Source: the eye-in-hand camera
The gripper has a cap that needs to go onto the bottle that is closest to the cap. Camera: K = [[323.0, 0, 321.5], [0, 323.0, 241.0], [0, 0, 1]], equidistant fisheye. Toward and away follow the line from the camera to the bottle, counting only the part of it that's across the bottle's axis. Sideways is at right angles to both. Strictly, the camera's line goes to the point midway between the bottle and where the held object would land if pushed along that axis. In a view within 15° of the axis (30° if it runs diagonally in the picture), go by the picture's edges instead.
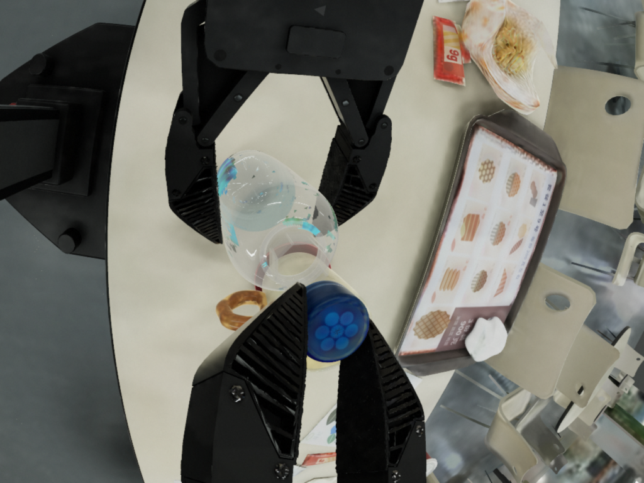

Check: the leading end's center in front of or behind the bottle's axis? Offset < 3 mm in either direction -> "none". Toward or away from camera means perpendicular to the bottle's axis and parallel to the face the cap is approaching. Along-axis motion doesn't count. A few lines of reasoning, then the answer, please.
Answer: Leading end at [320, 314], bottle at [302, 267]
Gap along the axis ≈ 9.5 mm
Pushed straight on, it lands at [314, 302]
Its miss has a component of 36.0 px away from the viewer
Scale that way ≈ 1.91 px/mm
Offset = 36.0 / 1.91 = 18.8 mm
=> behind
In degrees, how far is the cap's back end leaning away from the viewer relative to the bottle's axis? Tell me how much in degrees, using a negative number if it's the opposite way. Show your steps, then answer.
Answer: Leading end at [320, 314]
10 mm back along its center line: [330, 324]
If it were straight, that would be at [328, 327]
The difference has a component of 1.5 px toward the viewer
At about 1.85 px/mm, that's 1.5 / 1.85 = 0.8 mm
Its back end leans asin(0.8 / 10) = 5° that way, so its leading end points away from the viewer
=> -5
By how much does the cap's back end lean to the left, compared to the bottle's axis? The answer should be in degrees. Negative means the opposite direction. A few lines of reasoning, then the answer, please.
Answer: Leading end at [320, 314]
10 mm back along its center line: [330, 324]
If it were straight, that would be at [328, 327]
The difference has a component of 2.8 px to the right
At about 2.48 px/mm, that's 2.8 / 2.48 = 1.1 mm
Its back end leans asin(1.1 / 10) = 6° that way, so its leading end points to the left
=> -6
